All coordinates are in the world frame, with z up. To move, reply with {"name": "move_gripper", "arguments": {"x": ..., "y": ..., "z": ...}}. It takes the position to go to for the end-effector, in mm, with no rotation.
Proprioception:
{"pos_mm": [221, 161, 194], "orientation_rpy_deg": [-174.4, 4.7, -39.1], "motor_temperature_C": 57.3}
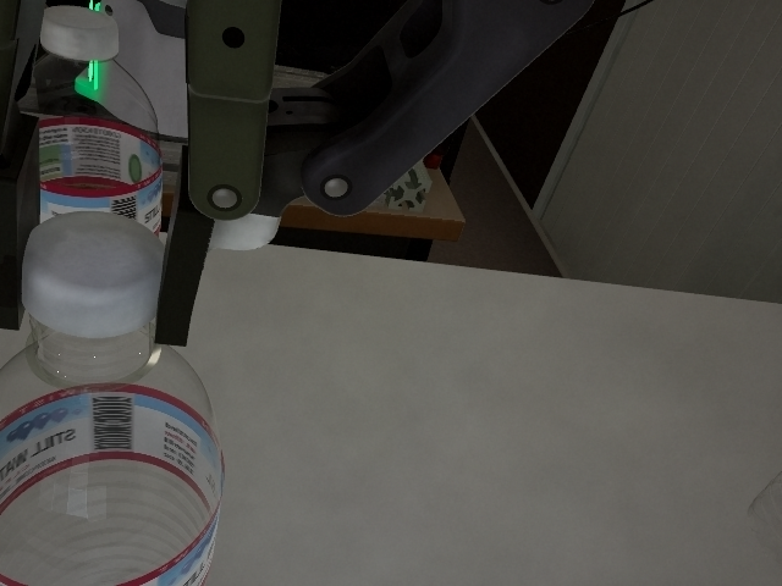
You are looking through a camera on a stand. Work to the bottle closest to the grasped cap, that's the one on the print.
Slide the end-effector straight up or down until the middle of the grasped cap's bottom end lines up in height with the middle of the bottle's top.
{"name": "move_gripper", "arguments": {"x": 221, "y": 161, "z": 190}}
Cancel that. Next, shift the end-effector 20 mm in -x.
{"name": "move_gripper", "arguments": {"x": 201, "y": 161, "z": 194}}
